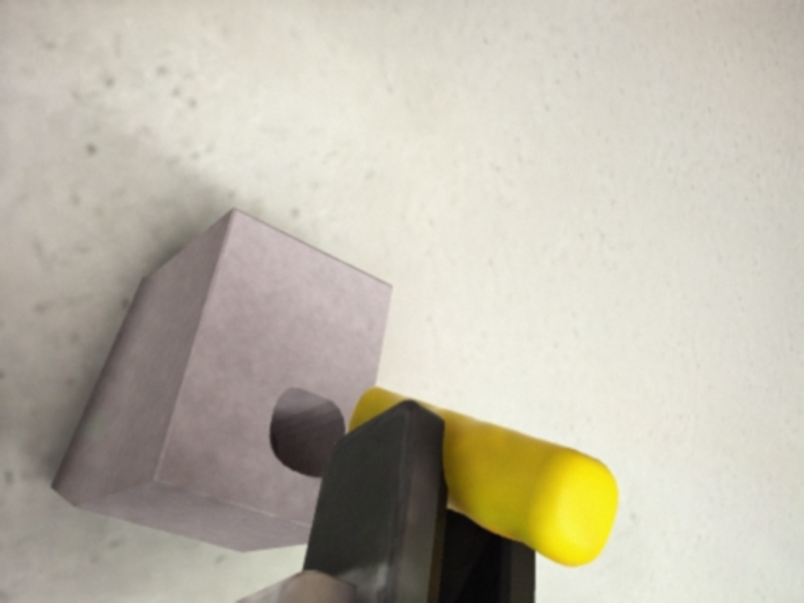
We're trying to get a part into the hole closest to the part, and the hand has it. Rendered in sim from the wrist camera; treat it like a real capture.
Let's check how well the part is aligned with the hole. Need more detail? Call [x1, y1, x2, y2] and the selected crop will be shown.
[190, 160, 600, 570]
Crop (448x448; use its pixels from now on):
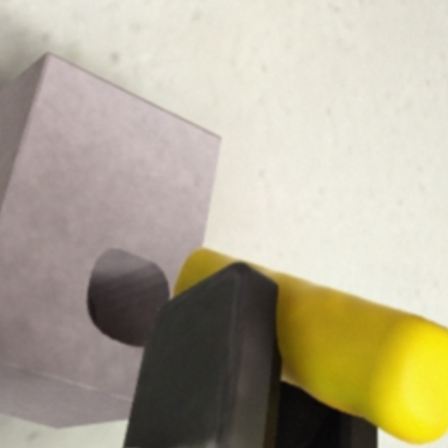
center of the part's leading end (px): x=202, y=289
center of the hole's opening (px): x=130, y=296
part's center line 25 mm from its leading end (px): x=289, y=326
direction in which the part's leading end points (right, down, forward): [-0.49, -0.06, 0.87]
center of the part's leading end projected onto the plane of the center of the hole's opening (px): x=128, y=311
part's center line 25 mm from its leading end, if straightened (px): x=309, y=256

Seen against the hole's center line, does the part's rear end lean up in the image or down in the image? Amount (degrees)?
down, 18 degrees

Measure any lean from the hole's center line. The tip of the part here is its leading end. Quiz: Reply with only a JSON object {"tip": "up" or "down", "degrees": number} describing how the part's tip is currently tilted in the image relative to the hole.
{"tip": "up", "degrees": 18}

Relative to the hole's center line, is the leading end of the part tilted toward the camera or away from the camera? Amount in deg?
away, 13 degrees

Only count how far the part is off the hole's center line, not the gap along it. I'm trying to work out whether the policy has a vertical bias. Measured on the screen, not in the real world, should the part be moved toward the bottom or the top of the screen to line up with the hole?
Top
